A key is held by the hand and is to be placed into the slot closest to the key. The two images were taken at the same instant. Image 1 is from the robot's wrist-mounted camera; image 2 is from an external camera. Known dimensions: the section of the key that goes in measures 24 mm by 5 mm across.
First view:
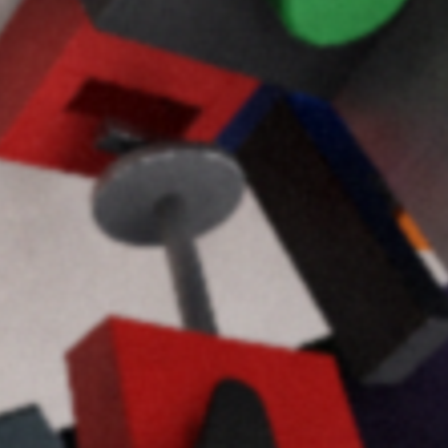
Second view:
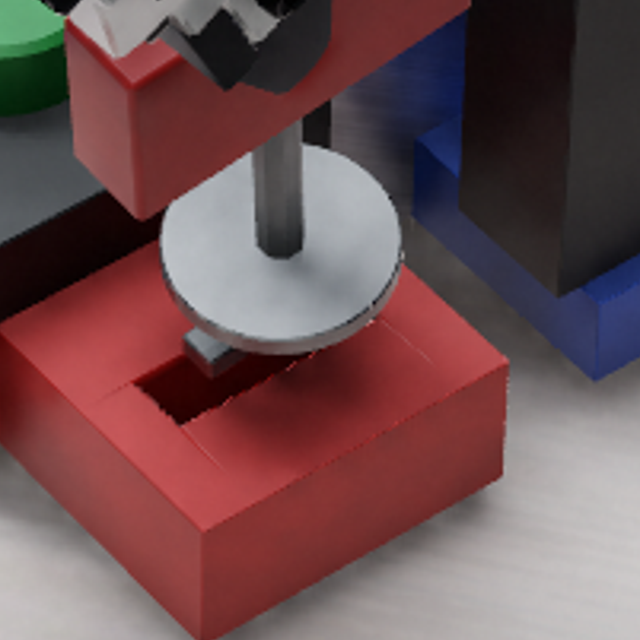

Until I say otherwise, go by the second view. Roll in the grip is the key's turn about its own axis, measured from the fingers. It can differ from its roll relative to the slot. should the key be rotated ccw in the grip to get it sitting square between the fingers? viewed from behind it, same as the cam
yes
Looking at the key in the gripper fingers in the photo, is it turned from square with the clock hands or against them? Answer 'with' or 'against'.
with
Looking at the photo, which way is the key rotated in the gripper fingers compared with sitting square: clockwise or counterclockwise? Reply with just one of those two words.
clockwise
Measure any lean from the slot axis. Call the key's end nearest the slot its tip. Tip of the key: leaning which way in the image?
Right
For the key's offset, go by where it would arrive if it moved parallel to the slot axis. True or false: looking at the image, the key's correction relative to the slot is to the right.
False
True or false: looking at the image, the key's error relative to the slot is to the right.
True
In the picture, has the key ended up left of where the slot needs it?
No
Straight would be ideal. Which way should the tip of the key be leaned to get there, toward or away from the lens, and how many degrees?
Toward the lens, 10°
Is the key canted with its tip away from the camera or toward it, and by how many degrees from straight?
Tip away from the camera, 10°
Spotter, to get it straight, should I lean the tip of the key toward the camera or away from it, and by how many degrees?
Toward the camera, 10°
